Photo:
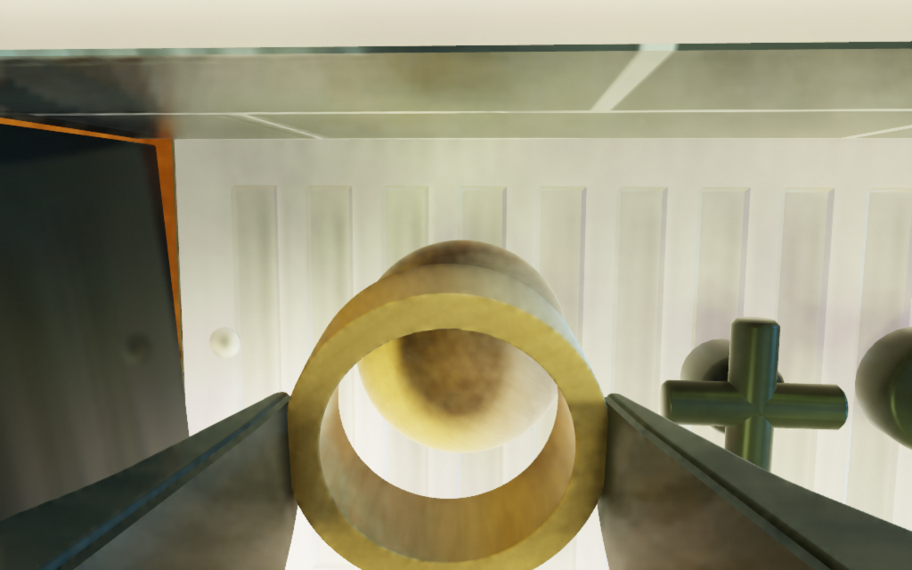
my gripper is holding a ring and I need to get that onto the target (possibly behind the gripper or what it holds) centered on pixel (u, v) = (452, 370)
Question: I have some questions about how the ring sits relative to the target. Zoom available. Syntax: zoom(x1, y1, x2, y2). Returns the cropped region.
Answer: zoom(160, 70, 660, 570)
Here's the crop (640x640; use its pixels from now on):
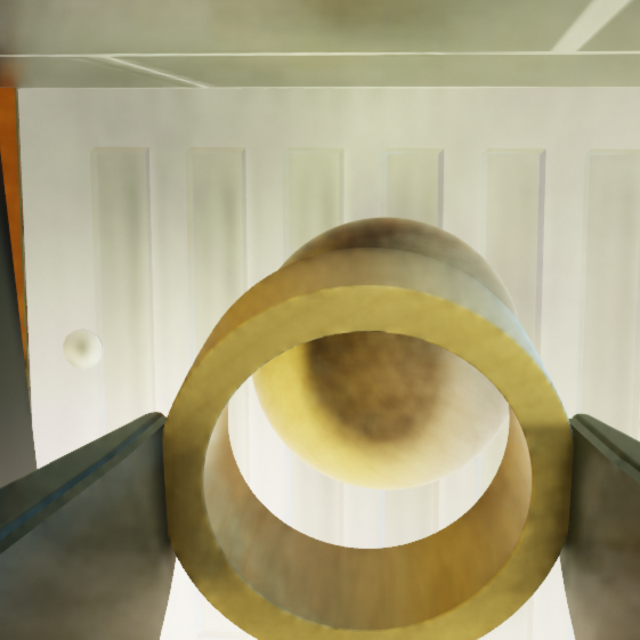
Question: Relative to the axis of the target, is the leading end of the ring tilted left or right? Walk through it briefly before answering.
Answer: Leading end at (368, 423)
10 mm back along its center line: (368, 463)
If it were straight, that would be at (359, 450)
The difference has a component of 8.7 px right
At about 9.67 px/mm, that's 8.7 / 9.67 = 0.9 mm
Its tail end leans asin(0.9 / 10) = 5° that way, so its leading end points left
=> left
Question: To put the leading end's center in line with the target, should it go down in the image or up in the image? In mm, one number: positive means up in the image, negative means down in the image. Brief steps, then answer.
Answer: Leading end at (368, 423), target at (373, 383)
Gap along the axis ≈ 14.2 mm
Pushed straight on, it lands at (379, 391)
Its miss has a component of 7.8 px down in the image
Scale that way ≈ 7.57 px/mm
Offset = 7.8 / 7.57 = 1.0 mm
=> +1.0
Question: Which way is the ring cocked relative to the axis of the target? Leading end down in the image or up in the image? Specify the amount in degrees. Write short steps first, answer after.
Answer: Leading end at (368, 423)
10 mm back along its center line: (368, 463)
If it were straight, that would be at (359, 450)
The difference has a component of 12.6 px down in the image
At about 9.4 px/mm, that's 12.6 / 9.4 = 1.3 mm
Its tail end leans asin(1.3 / 10) = 7° that way, so its leading end points up in the image
=> up, 7 degrees
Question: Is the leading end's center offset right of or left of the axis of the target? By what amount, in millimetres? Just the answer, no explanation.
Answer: right, 0.7 mm
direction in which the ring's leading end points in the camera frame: [-0.01, -0.25, 0.97]
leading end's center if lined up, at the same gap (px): (362, 414)
